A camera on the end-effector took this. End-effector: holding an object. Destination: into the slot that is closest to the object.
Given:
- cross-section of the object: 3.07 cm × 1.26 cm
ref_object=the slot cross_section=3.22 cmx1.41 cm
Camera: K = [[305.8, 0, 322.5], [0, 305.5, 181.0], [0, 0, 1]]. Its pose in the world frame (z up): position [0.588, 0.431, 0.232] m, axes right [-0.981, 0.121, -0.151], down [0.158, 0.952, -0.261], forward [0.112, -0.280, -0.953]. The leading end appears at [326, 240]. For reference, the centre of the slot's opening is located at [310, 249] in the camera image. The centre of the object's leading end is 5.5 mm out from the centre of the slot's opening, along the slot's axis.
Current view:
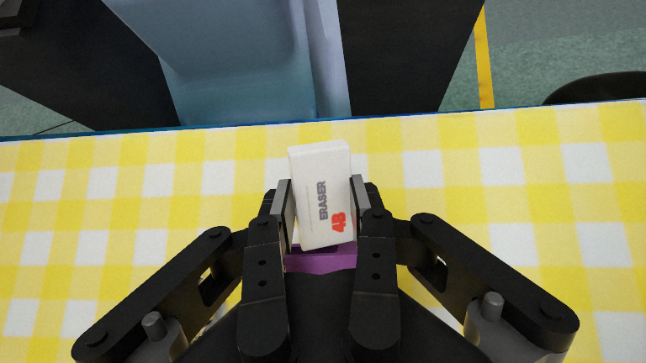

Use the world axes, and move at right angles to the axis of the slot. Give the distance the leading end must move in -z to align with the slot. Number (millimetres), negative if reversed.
+1.0

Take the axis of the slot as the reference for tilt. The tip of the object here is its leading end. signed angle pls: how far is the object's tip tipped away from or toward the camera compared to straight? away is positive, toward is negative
+20°

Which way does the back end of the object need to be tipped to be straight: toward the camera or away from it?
The back end needs to be tipped away from the camera.

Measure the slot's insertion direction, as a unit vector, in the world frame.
[0.08, 0.92, -0.37]

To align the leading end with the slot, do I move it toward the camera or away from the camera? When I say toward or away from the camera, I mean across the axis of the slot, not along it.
away

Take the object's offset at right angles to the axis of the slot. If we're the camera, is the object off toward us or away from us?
toward us

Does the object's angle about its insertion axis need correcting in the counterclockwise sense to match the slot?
No.

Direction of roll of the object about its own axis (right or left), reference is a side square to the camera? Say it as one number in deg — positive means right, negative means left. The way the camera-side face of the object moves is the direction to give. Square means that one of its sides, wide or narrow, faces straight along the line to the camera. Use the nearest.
+11

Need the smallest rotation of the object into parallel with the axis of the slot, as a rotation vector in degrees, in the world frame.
[20, -1, 3]

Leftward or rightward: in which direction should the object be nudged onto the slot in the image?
Leftward

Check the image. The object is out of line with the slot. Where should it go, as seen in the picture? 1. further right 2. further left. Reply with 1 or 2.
2

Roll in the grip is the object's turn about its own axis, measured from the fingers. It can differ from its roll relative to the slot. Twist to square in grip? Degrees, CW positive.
+13°
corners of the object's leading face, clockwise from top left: [298, 239], [347, 229], [354, 241], [302, 252]
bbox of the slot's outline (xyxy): [281, 244, 338, 255]
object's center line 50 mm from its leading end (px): [319, 162]
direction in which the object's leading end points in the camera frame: [0.07, 0.89, 0.44]
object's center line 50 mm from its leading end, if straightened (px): [318, 155]
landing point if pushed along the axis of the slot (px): [326, 249]
